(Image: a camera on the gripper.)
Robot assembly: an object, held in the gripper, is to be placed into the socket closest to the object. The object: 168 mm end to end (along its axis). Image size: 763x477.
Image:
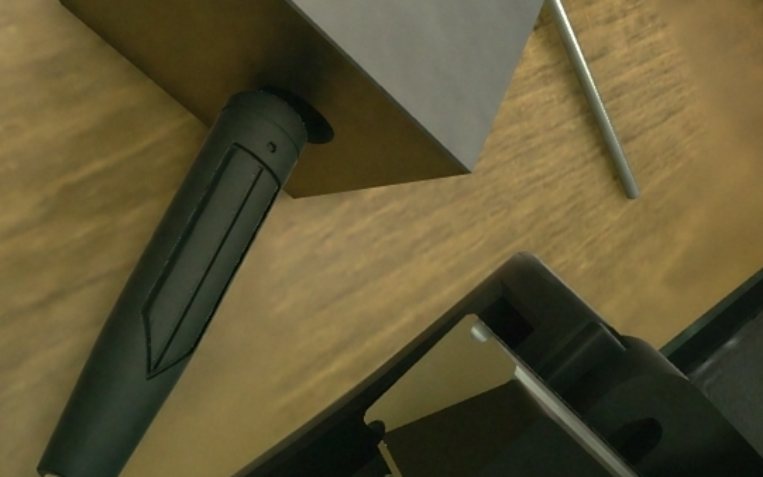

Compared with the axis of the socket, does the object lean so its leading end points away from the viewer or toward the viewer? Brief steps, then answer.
If it were straight, the object would be seen about 63° from end-on
It's seen about 57° from end-on
Its back end leans 63 - 57 = 6° toward the viewer, so its leading end points away from the viewer
Answer: Away

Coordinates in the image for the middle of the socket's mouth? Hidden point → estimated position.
[293, 115]

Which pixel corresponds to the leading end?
[271, 113]

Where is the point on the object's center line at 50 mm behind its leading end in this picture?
[158, 319]

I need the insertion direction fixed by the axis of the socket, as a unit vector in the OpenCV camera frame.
[0.41, -0.80, 0.43]

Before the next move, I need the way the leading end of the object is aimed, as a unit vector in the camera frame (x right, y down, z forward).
[0.40, -0.76, 0.52]

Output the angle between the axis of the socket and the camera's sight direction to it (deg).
62°

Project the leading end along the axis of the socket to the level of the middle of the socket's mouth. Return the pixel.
[275, 105]

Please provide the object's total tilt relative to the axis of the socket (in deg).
6°
